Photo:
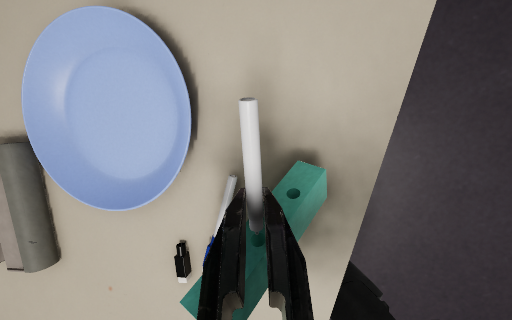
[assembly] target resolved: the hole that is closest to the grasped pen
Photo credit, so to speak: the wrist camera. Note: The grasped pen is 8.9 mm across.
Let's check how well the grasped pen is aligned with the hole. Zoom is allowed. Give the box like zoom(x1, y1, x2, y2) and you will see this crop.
zoom(210, 180, 310, 280)
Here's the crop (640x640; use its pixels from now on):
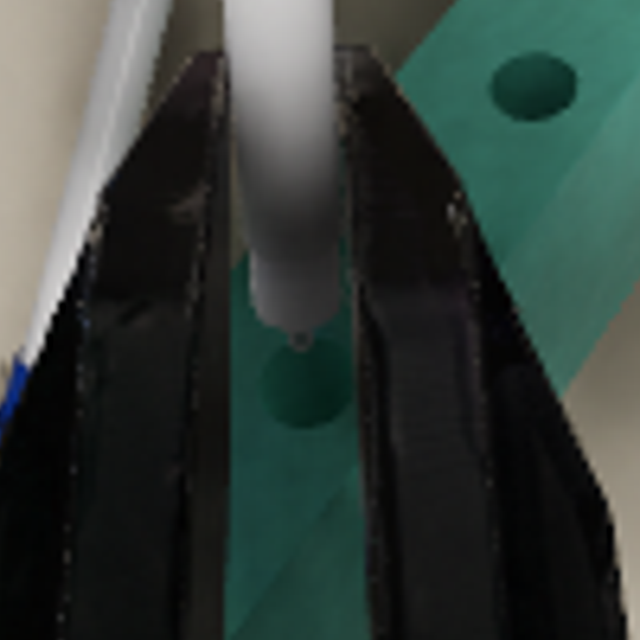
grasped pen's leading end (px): [301, 348]
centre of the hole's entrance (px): [308, 381]
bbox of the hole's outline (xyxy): [258, 337, 357, 428]
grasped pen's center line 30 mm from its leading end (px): [282, 72]
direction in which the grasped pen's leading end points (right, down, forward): [0.05, 0.89, 0.45]
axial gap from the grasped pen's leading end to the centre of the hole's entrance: 9.0 mm
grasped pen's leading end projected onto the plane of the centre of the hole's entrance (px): [320, 400]
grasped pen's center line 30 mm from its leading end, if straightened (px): [224, 138]
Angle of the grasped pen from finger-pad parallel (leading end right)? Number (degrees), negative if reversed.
1
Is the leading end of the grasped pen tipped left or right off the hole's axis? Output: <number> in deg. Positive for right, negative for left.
-12
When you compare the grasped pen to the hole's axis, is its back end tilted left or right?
right
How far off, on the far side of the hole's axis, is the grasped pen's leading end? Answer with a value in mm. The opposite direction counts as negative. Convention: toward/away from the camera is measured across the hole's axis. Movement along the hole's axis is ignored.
-2.4
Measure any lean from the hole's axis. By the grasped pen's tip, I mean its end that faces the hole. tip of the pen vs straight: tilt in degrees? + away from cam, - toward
-11°
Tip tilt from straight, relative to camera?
11° toward the camera.
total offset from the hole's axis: 2.5 mm
